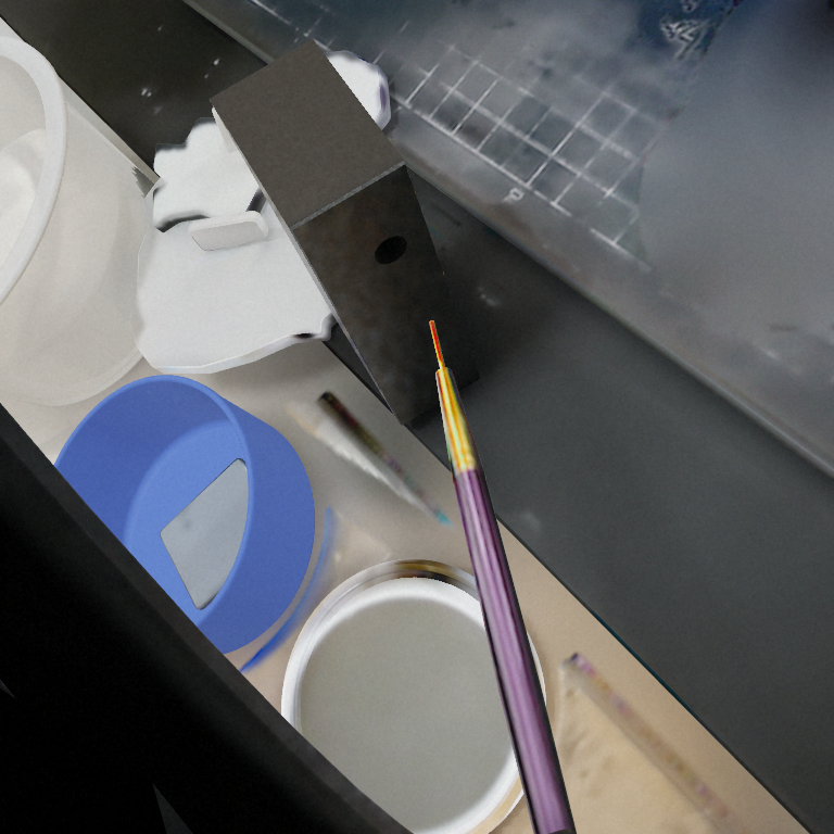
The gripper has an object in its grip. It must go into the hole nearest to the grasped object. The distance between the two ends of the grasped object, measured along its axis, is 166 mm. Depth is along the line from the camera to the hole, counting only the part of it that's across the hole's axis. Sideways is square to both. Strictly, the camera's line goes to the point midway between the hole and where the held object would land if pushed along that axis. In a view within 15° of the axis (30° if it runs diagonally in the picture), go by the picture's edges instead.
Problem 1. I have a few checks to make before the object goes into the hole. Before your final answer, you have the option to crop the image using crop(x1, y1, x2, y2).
crop(270, 230, 520, 480)
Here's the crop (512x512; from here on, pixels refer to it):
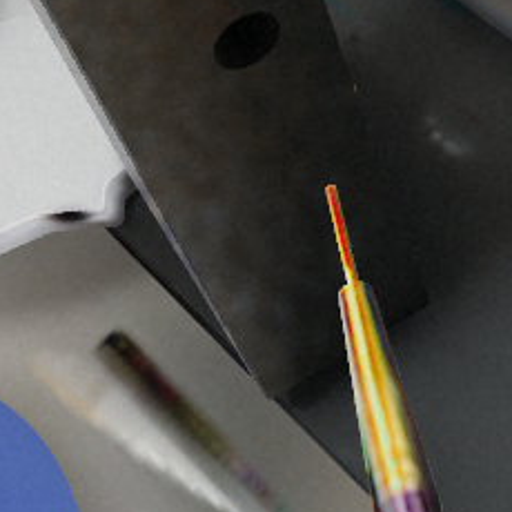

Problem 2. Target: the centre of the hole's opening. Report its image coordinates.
x=247, y=41

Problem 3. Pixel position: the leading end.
x=330, y=188

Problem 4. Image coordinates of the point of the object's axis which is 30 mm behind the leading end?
x=391, y=439

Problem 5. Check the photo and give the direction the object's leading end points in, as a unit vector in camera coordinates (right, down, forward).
[-0.16, -0.77, 0.61]

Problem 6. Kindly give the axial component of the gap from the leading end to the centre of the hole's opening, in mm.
13.8 mm

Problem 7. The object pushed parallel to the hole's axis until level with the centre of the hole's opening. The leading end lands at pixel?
x=264, y=90

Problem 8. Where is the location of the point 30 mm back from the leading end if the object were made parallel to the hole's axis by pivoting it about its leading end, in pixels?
x=493, y=426

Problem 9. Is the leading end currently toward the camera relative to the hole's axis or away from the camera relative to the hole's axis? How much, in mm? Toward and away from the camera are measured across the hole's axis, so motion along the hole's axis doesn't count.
away, 7.9 mm

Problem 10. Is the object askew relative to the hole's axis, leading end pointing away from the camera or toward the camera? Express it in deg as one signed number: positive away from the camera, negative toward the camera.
+12.0

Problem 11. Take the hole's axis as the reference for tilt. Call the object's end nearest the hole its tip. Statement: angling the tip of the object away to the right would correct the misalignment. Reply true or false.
false

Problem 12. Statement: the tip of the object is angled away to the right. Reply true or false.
true
